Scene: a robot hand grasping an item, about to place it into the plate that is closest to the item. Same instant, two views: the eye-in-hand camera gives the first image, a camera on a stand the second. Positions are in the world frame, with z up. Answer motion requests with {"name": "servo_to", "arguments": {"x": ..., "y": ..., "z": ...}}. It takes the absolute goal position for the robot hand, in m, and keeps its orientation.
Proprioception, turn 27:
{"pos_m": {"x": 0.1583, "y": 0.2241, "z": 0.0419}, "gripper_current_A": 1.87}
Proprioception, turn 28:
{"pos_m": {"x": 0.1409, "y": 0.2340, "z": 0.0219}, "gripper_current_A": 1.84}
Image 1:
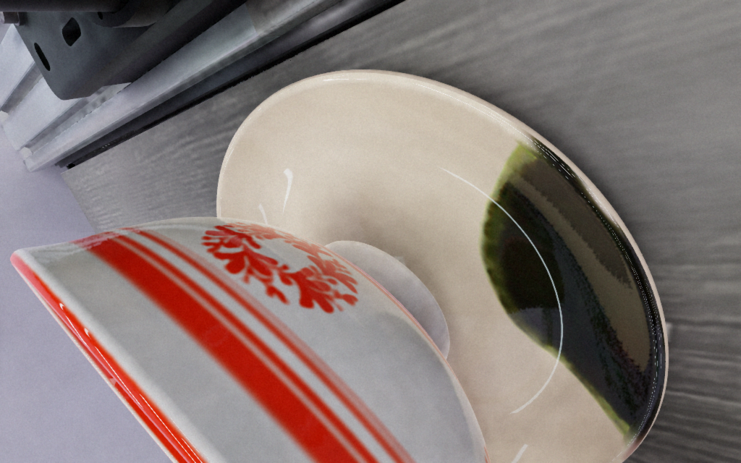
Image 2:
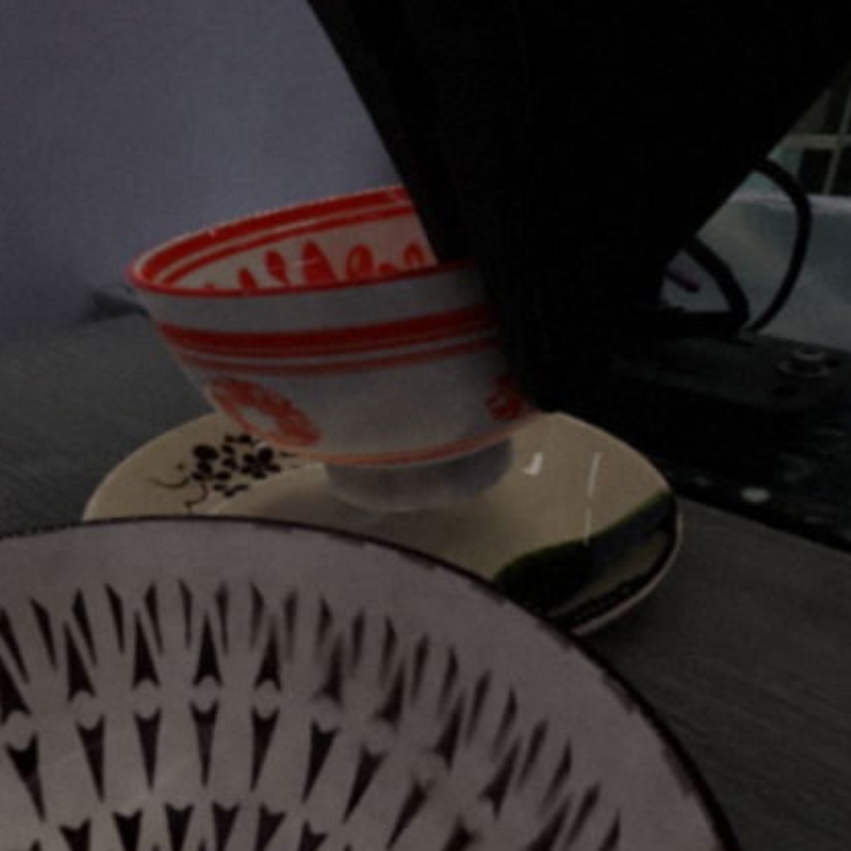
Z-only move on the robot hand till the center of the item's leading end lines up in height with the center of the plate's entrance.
{"name": "servo_to", "arguments": {"x": 0.1409, "y": 0.2340, "z": 0.0176}}
